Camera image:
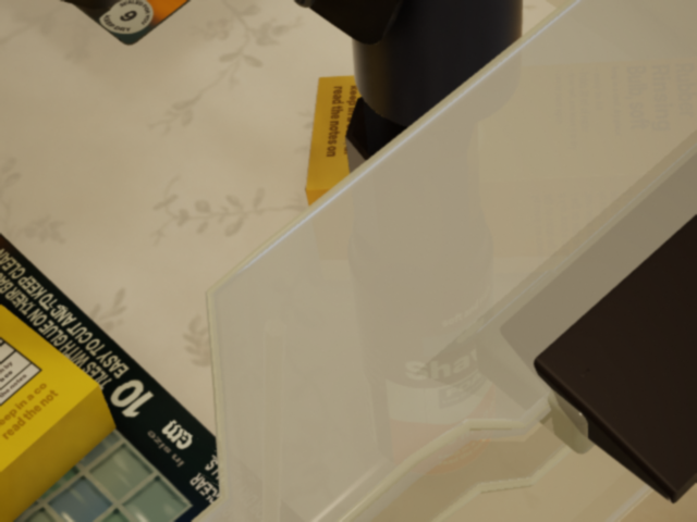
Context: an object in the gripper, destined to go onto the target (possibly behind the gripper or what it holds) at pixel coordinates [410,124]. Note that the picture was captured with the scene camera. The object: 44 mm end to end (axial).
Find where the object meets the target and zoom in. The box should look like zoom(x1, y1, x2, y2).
zoom(250, 0, 590, 340)
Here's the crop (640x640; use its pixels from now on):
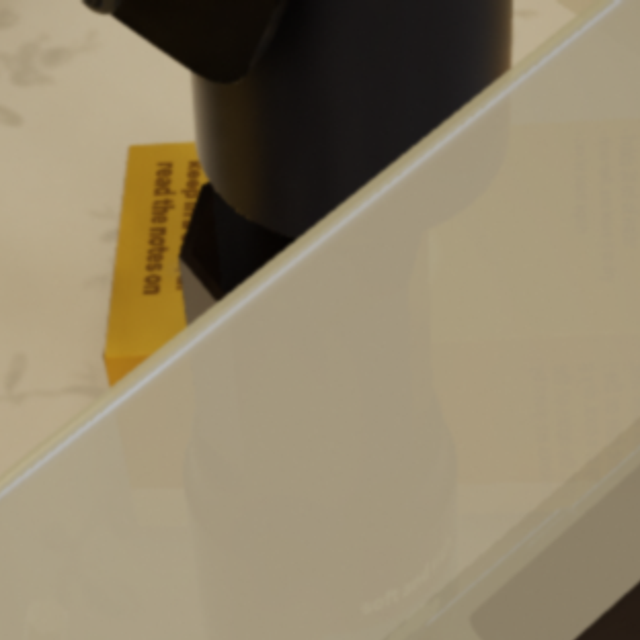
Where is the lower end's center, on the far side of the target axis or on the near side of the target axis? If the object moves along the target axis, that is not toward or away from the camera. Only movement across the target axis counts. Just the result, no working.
Near side
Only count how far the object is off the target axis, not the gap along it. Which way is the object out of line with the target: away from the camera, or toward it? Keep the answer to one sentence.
It is out of line toward the camera.
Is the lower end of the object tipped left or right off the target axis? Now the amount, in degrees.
Left, 1 deg
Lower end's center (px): (352, 129)
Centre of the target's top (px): (302, 235)
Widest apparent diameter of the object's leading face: 315 px
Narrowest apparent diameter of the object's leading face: 224 px
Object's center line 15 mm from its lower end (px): (349, 30)
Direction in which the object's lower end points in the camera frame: [0.06, 0.62, 0.79]
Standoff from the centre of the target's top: 19.5 mm
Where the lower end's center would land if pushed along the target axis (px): (357, 247)
